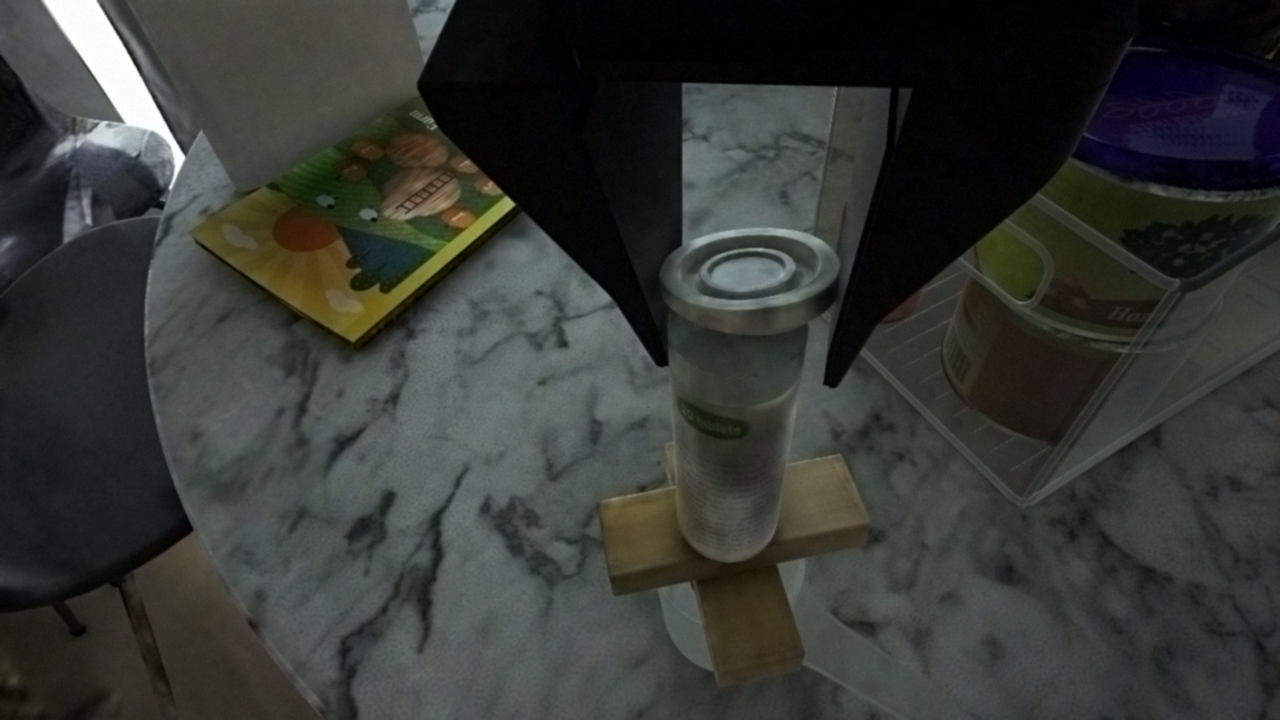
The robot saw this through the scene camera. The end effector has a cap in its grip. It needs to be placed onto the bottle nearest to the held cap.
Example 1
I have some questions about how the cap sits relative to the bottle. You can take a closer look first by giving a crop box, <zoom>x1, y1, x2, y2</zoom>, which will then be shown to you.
<zoom>590, 170, 900, 480</zoom>
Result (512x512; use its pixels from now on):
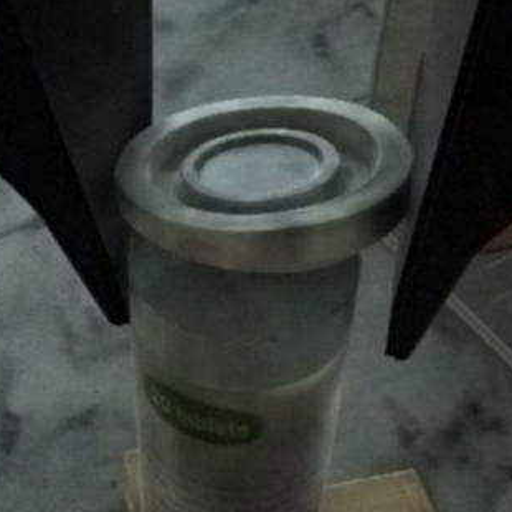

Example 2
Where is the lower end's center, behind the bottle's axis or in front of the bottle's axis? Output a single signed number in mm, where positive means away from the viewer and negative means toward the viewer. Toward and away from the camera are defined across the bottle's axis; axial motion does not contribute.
3.3

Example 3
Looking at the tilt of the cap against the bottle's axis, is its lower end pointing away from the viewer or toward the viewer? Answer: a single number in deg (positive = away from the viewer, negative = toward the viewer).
-13

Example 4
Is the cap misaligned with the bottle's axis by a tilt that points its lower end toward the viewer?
yes

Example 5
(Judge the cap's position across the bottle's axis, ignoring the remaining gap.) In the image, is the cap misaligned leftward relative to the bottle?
No

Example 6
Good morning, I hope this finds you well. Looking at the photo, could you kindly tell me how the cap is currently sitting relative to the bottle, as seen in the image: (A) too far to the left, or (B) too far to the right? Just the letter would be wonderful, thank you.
B

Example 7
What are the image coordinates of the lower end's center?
x=261, y=205

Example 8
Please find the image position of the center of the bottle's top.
x=243, y=253

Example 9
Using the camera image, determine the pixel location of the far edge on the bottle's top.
x=248, y=173

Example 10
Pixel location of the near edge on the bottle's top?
x=237, y=344

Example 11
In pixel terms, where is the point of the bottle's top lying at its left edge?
x=127, y=247

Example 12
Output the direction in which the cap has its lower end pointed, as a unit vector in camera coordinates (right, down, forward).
[0.06, 0.80, 0.60]

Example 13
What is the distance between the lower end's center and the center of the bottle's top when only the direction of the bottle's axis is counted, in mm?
5.0 mm

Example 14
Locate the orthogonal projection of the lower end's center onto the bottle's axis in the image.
x=244, y=224

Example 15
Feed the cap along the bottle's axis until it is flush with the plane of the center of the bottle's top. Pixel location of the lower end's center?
x=259, y=234

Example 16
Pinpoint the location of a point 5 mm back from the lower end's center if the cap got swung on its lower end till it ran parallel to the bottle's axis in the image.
x=263, y=174
